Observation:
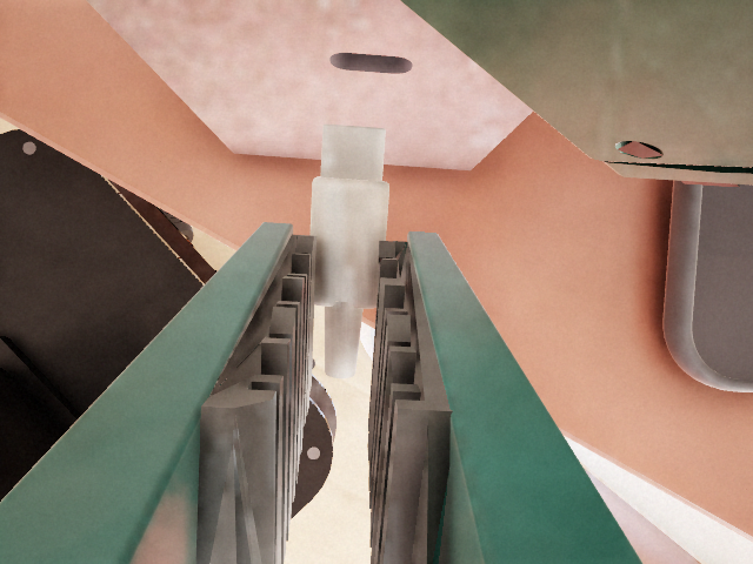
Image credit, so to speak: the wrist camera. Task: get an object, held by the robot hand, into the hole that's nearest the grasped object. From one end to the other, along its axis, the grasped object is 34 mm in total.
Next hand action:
Tilt the object's back end 12.1° toward the viewer, pivoting on its leading end. Shift the object 1.7 mm to the right and 6.3 mm away from the viewer. Then push it straight in.
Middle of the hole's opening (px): (371, 63)
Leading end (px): (354, 126)
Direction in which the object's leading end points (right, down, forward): [0.07, -0.98, -0.21]
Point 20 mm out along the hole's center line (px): (361, 204)
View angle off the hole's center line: 69.1°
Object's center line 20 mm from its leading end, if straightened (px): (344, 278)
